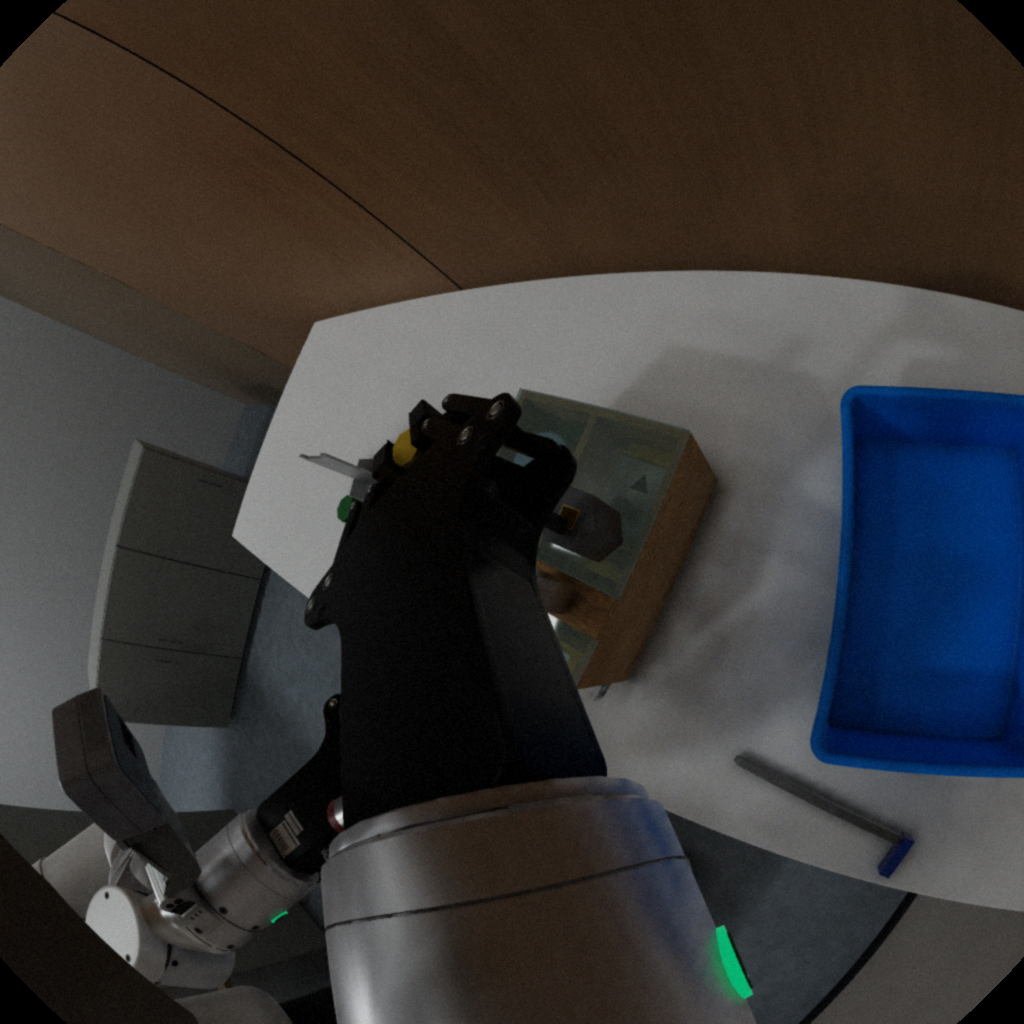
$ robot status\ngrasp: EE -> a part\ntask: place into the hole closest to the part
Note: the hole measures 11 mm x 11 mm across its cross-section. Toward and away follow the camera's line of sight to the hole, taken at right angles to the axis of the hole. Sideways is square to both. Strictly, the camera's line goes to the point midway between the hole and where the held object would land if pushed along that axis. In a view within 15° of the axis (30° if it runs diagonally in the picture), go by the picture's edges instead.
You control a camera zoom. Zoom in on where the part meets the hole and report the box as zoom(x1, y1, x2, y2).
zoom(510, 480, 610, 580)
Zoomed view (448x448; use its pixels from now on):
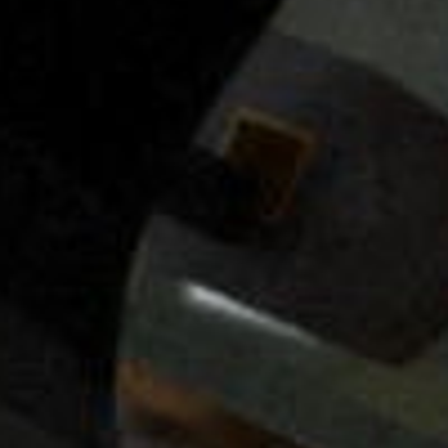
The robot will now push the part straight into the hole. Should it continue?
No. Turn the part 6 deg counterclockwise, as seen from its tail end. Shift the part 5.9 mm up in the image. Then guide it straight in.
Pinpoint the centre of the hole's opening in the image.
(258, 166)
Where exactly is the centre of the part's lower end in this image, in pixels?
(232, 206)
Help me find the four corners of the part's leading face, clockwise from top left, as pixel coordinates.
(225, 165), (272, 192), (240, 248), (194, 220)
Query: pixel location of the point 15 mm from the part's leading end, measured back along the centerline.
(174, 176)
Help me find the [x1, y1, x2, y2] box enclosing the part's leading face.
[194, 165, 272, 248]
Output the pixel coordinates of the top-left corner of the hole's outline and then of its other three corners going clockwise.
(241, 113), (310, 140), (275, 220), (206, 191)
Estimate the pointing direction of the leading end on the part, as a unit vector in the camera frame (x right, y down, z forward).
[0.55, 0.26, 0.79]
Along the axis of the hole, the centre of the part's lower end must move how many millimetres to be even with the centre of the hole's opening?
0.8 mm
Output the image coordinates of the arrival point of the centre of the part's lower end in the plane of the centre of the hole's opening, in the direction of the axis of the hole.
(235, 207)
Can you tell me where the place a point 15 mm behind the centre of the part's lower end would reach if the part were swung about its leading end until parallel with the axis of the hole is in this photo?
(174, 177)
